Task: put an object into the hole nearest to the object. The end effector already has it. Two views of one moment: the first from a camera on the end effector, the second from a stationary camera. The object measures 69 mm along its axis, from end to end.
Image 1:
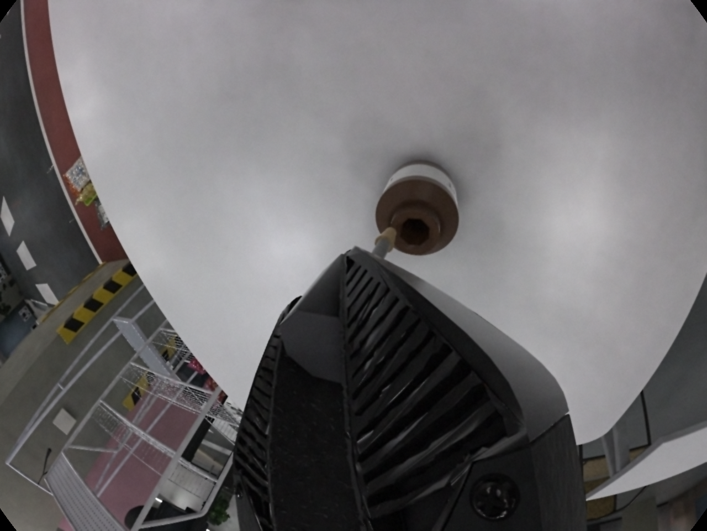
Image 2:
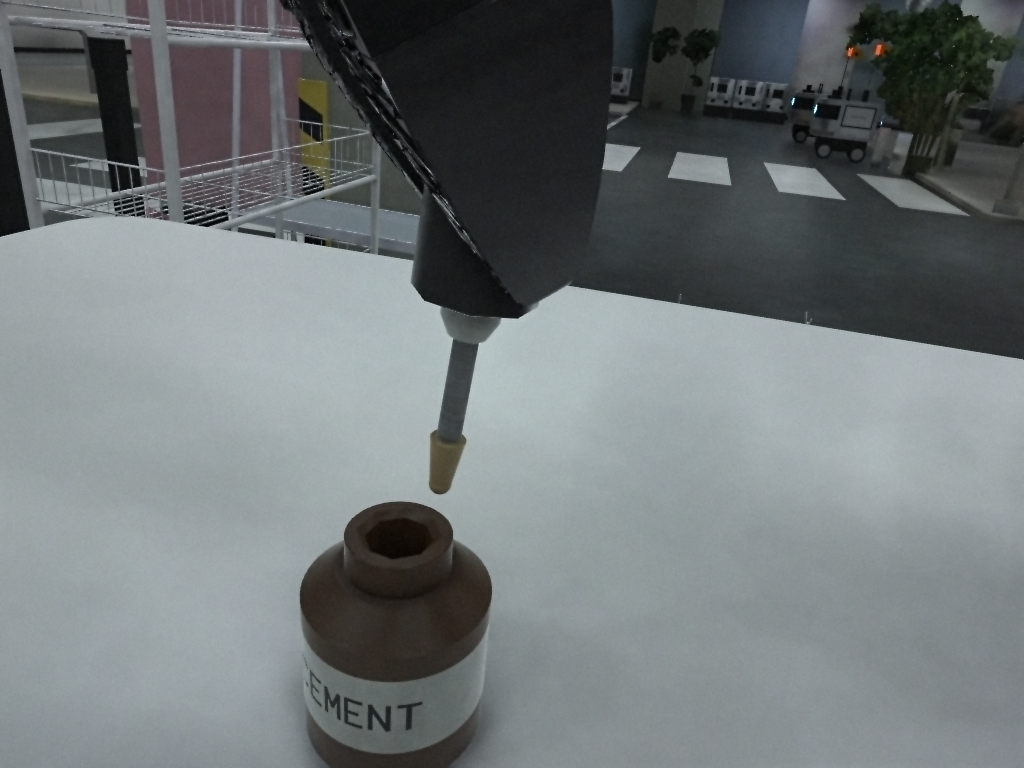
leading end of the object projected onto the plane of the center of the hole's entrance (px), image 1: x=393, y=224
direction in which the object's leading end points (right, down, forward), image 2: [-0.19, 0.89, 0.40]
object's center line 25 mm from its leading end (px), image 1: x=376, y=259
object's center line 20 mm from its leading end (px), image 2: x=453, y=408
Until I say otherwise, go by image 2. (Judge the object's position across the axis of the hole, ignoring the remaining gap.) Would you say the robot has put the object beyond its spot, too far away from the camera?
Yes
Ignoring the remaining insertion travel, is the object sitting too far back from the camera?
Yes.
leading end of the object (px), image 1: x=391, y=230
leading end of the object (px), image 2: x=438, y=492
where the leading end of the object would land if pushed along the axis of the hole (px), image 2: x=437, y=515
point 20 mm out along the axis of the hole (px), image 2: x=401, y=447
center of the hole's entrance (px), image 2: x=399, y=531
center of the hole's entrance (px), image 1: x=414, y=233
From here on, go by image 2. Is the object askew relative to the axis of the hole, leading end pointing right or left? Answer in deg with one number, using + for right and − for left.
-6.2
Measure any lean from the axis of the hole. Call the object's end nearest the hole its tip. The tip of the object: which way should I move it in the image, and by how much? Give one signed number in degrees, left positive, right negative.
-6.2°
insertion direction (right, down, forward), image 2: [-0.09, 0.90, 0.43]
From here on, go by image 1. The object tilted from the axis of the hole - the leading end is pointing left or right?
right
